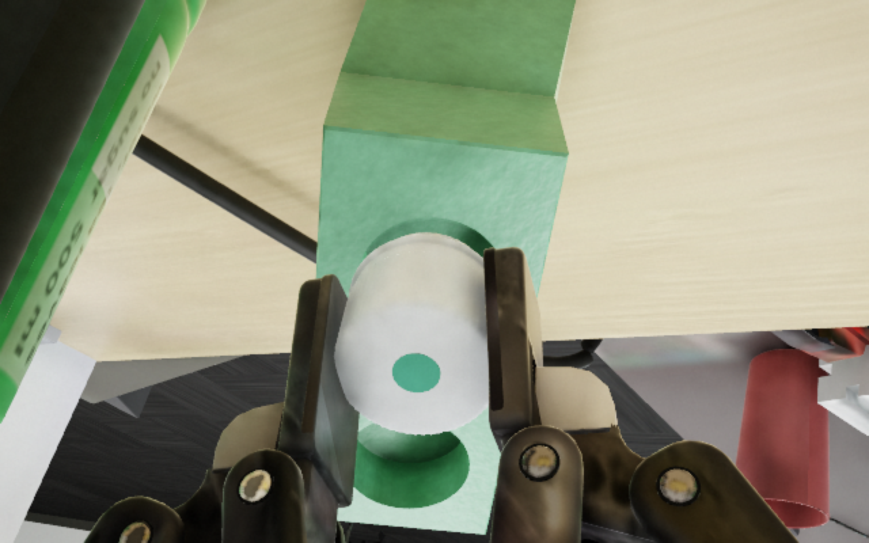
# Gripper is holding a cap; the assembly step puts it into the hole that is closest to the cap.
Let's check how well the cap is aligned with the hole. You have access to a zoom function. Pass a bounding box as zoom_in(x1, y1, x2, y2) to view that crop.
zoom_in(130, 50, 580, 500)
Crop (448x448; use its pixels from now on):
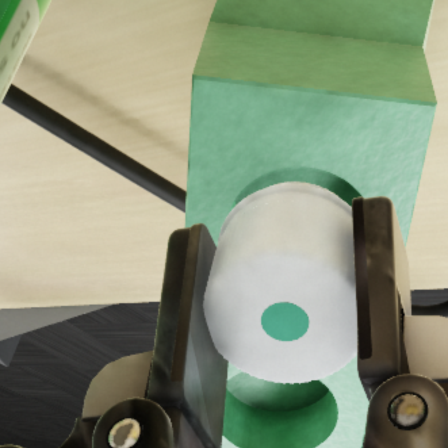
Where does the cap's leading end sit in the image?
[297, 236]
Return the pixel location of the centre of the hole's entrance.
[300, 230]
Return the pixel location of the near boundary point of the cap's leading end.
[299, 181]
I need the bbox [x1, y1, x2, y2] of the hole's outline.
[227, 167, 372, 288]
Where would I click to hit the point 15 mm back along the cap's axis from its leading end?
[291, 278]
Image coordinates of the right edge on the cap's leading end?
[359, 241]
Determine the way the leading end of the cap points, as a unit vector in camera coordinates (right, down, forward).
[0.07, -0.51, 0.86]
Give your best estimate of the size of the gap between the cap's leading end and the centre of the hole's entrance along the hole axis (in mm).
19.9
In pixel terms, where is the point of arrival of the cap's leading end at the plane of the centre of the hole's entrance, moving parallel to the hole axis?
[299, 187]
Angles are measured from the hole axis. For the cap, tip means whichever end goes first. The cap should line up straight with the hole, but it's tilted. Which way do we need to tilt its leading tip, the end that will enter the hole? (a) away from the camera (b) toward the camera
b
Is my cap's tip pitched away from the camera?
Yes.
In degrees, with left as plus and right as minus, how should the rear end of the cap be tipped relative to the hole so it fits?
-3°
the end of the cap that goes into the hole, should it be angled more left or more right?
left
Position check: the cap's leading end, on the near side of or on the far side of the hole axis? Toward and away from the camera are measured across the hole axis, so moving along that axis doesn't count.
near side
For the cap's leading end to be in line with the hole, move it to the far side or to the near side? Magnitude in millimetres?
11.7 mm to the far side
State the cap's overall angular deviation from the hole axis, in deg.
4
